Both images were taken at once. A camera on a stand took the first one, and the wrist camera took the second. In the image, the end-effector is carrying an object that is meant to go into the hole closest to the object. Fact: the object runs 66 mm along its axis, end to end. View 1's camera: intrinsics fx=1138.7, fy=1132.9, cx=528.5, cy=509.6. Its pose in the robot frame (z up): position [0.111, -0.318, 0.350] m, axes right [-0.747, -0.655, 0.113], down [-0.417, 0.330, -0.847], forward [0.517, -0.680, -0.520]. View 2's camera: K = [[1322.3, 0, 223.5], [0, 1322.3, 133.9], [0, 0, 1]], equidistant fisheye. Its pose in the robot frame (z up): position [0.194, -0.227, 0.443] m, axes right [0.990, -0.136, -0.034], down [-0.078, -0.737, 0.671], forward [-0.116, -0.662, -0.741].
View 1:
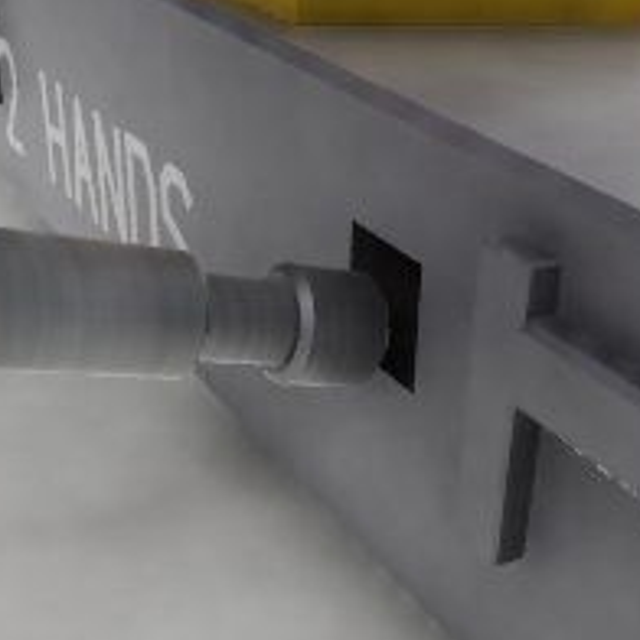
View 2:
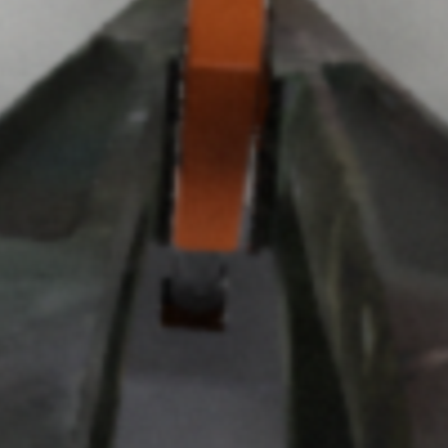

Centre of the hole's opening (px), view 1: (383, 306)
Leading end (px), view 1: (361, 330)
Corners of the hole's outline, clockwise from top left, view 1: (351, 219), (422, 264), (414, 394), (349, 342)
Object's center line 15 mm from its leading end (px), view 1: (154, 312)
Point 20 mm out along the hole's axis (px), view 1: (91, 353)
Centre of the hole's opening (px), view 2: (193, 304)
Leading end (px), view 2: (197, 289)
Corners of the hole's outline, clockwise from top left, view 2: (163, 277), (227, 283), (225, 332), (158, 327)
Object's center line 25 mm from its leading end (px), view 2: (206, 199)
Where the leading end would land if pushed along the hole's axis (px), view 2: (197, 296)
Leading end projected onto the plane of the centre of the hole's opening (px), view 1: (379, 327)
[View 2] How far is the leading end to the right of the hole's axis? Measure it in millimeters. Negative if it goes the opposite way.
0.4
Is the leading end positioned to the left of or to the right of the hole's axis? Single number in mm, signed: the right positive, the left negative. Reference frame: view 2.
0.4
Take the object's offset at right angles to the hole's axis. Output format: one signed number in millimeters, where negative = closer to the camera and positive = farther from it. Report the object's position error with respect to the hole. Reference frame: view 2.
1.7
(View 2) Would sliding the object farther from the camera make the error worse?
Yes
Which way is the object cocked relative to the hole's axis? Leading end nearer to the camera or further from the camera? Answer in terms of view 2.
Further
